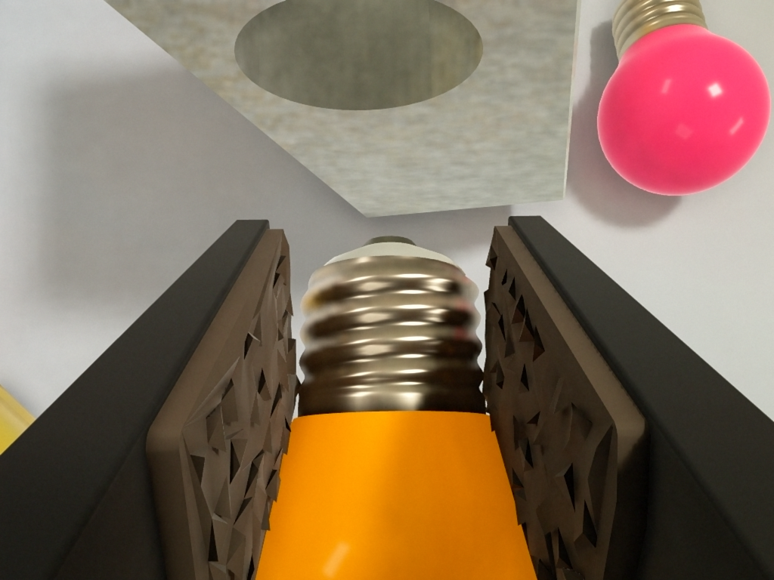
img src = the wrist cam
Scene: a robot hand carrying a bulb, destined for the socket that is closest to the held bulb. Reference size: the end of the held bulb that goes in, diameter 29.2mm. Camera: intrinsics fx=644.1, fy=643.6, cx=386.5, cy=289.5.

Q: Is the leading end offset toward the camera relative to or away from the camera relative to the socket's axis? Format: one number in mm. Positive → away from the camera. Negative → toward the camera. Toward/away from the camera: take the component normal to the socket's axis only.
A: 6

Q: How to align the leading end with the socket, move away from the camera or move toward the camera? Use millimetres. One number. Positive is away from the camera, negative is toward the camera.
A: -6

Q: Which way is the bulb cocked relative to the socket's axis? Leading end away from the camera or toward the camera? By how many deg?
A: away, 8°

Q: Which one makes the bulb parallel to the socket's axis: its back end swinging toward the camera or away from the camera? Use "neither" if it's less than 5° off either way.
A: away

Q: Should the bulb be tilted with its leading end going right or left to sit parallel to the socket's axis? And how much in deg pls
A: left, 1°

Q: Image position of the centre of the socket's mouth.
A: [359, 60]

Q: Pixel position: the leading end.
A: [389, 240]

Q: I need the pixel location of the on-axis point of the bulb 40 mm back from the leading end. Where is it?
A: [393, 538]

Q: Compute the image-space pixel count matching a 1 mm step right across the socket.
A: 7.2

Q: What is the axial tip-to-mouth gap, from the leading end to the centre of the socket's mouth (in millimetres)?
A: 24 mm

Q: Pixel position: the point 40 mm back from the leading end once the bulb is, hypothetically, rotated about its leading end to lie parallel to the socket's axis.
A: [397, 531]

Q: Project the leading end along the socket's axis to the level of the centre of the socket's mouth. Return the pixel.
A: [384, 79]

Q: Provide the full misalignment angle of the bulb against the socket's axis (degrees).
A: 8°
